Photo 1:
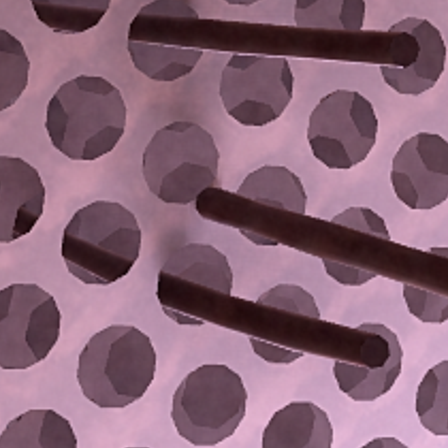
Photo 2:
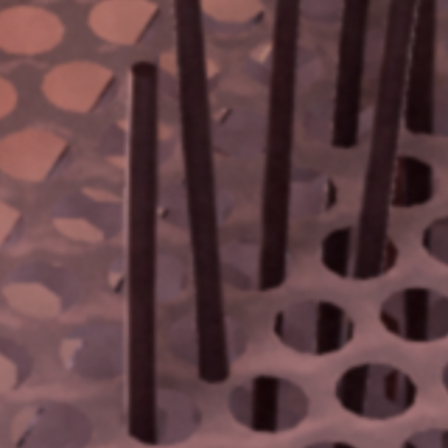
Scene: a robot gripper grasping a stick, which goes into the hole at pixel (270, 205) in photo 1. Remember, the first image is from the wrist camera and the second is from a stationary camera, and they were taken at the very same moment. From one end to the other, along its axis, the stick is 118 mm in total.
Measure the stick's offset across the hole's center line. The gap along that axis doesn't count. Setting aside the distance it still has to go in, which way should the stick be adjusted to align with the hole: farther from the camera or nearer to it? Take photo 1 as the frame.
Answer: Farther

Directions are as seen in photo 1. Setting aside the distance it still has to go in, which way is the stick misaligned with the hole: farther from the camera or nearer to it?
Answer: Nearer

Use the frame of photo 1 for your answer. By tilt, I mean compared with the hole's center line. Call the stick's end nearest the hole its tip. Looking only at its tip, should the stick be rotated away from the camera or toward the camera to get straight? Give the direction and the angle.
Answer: Toward the camera, 7°

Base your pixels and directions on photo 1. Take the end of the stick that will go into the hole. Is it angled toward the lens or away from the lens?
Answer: Away from the lens

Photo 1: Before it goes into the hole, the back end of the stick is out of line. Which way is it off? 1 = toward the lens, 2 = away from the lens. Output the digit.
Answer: 1
